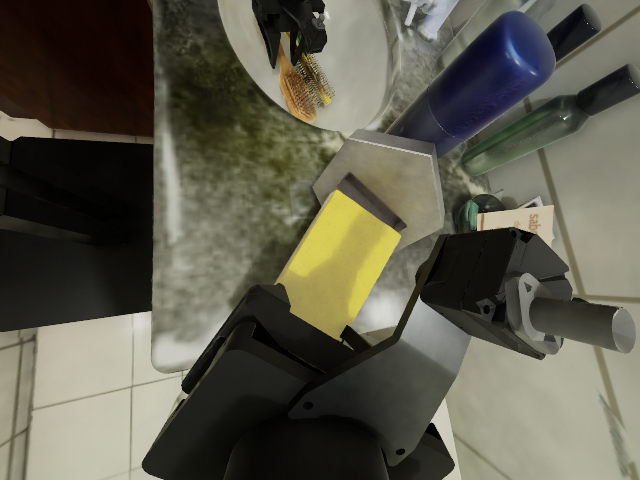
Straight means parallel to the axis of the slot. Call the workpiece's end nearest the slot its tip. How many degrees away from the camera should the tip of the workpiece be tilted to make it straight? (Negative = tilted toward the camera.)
35°
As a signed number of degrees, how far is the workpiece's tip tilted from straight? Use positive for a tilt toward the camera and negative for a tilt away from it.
+35°
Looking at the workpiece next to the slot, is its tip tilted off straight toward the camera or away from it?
Its tip is tilted off toward the camera.
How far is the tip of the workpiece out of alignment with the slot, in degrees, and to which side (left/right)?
2 degrees, right
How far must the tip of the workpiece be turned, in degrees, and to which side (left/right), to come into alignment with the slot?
2 degrees, left
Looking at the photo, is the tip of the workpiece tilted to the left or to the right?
To the right.
